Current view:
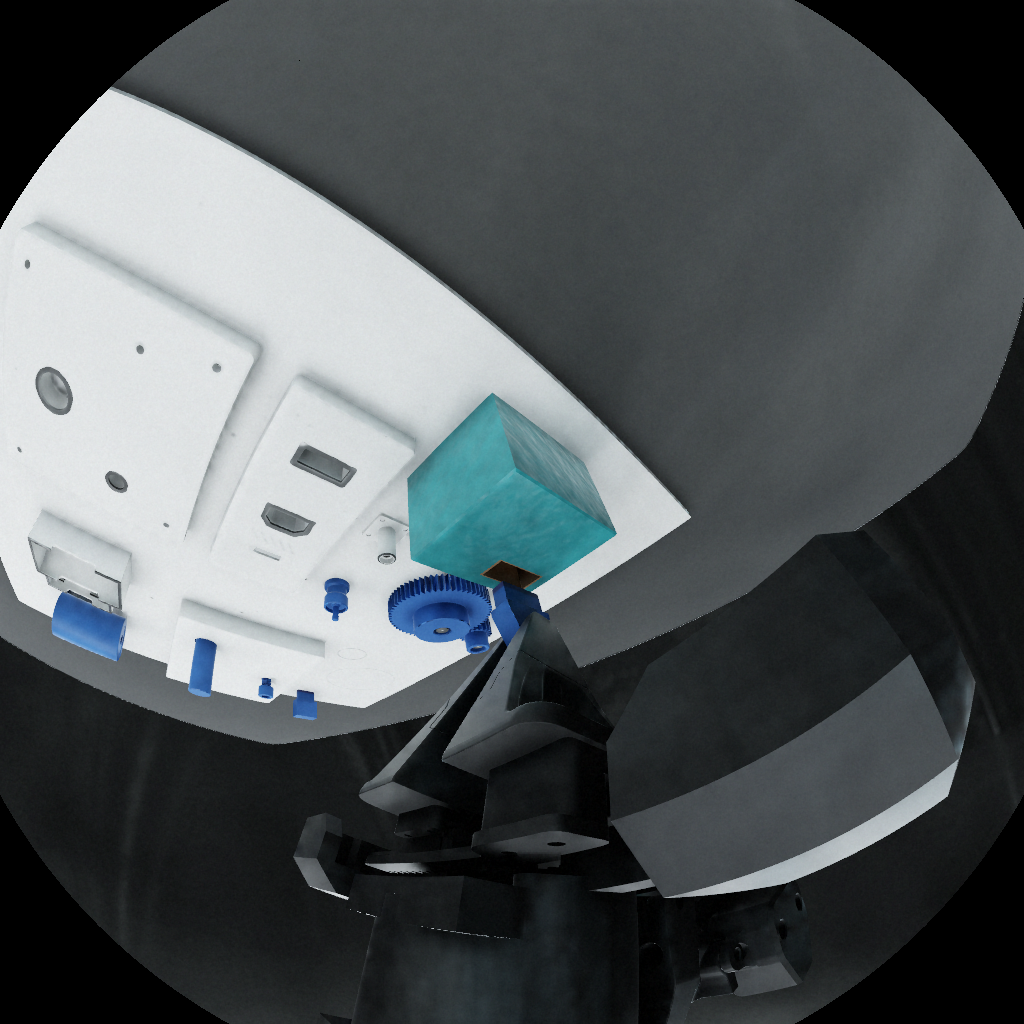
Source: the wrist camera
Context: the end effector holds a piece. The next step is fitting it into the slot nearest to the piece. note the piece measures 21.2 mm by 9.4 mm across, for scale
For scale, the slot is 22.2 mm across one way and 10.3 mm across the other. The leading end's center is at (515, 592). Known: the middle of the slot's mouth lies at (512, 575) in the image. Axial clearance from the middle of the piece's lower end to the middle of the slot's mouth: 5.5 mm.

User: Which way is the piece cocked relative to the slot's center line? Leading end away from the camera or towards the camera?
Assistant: away
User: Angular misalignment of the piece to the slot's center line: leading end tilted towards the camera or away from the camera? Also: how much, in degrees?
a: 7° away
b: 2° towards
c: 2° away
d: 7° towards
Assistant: a
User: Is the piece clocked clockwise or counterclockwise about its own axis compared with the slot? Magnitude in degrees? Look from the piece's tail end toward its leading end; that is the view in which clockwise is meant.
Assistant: counterclockwise, 3°
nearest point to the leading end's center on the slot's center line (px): (515, 587)
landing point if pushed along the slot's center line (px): (512, 580)
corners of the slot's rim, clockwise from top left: (482, 574), (501, 561), (540, 576), (521, 588)
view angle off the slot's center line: 59°
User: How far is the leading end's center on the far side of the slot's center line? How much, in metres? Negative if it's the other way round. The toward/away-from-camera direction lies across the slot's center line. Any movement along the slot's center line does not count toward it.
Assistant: 0.0035
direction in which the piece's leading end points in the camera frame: [-0.18, -0.66, 0.73]
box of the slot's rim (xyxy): [482, 561, 540, 588]
